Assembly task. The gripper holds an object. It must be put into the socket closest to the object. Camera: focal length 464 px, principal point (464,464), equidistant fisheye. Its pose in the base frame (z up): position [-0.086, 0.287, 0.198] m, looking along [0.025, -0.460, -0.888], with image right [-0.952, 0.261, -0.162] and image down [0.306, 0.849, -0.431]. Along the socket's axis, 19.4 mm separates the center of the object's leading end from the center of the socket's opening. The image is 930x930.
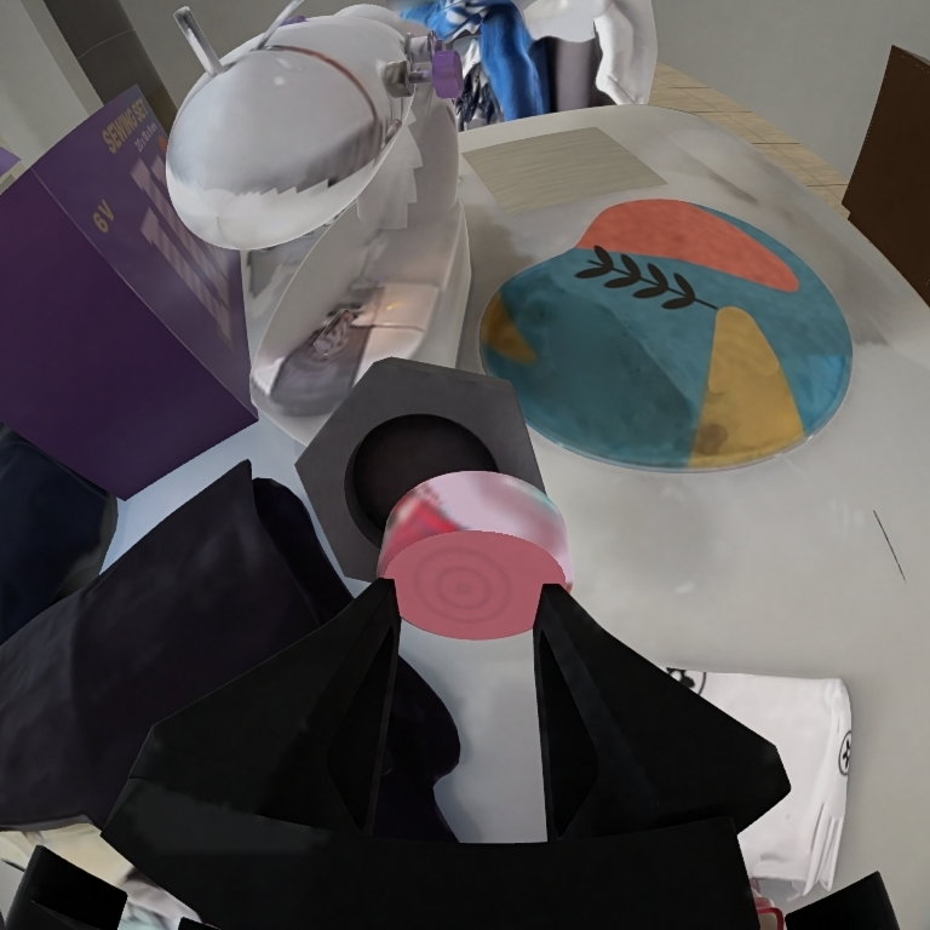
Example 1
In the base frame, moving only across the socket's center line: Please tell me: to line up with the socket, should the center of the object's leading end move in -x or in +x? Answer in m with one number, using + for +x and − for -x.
0.014

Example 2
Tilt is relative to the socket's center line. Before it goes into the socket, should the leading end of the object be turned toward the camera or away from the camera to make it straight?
away

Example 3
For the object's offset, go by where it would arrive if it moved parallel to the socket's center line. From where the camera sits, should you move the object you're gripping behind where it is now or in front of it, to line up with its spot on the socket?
In front

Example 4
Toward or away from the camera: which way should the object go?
Toward the camera

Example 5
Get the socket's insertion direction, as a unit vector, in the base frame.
[-0.09, -0.68, -0.73]

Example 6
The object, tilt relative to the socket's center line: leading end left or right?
Left

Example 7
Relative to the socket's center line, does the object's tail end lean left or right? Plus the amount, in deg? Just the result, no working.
4° right

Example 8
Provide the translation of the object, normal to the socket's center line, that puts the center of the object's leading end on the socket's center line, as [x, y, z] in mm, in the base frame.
[14.0, -8.2, 5.8]

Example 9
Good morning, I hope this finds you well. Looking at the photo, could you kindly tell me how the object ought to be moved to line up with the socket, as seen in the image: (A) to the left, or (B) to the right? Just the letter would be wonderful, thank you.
A

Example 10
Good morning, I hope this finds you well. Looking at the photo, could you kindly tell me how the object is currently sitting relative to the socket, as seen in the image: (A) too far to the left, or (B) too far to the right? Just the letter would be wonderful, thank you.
B
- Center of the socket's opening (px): (421,492)
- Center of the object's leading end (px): (475,537)
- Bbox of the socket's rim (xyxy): [344, 413, 501, 563]
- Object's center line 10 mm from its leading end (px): (475,567)
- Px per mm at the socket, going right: 3.3
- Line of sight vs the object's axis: 47°
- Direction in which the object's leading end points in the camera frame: [0.03, -0.62, 0.79]
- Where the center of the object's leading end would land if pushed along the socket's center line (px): (476,509)
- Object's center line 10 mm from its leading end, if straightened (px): (475,555)
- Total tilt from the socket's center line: 21°
